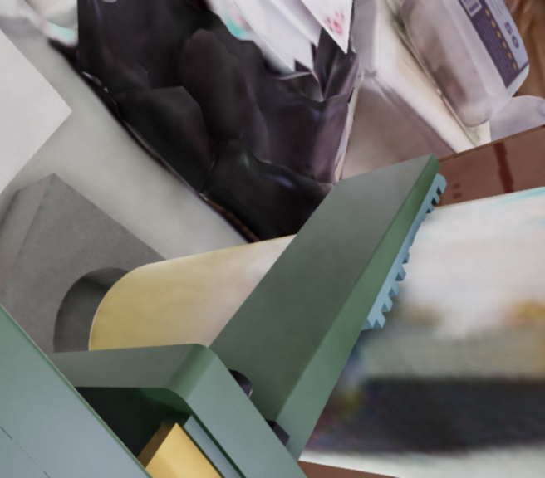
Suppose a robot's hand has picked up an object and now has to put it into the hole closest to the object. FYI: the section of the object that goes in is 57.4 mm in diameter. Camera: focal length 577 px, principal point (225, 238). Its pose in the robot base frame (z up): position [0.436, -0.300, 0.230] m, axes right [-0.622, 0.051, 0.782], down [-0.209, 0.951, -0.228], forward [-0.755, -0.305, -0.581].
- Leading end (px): (158, 346)
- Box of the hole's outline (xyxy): [53, 267, 174, 425]
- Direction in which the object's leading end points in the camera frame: [-0.69, 0.13, 0.72]
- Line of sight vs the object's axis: 37 degrees

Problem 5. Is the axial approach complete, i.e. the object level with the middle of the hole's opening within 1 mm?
No
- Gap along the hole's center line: 24.8 mm
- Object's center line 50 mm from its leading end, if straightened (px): (279, 326)
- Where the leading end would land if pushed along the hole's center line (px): (110, 354)

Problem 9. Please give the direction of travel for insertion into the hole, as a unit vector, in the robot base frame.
[0.00, 0.00, -1.00]

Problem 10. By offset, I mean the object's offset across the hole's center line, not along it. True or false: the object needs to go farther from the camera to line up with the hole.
True

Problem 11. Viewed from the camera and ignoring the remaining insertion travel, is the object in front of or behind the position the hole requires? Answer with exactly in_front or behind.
in_front

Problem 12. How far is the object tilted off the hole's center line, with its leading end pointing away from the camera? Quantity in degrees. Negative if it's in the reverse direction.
9

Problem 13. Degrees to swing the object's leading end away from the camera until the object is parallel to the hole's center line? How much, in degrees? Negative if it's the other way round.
-9

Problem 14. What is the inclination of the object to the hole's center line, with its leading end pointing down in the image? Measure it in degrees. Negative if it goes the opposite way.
-6

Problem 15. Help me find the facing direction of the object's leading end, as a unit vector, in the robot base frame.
[-0.14, -0.13, -0.98]

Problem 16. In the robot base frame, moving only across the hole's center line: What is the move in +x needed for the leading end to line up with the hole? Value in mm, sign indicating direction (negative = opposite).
-4.8
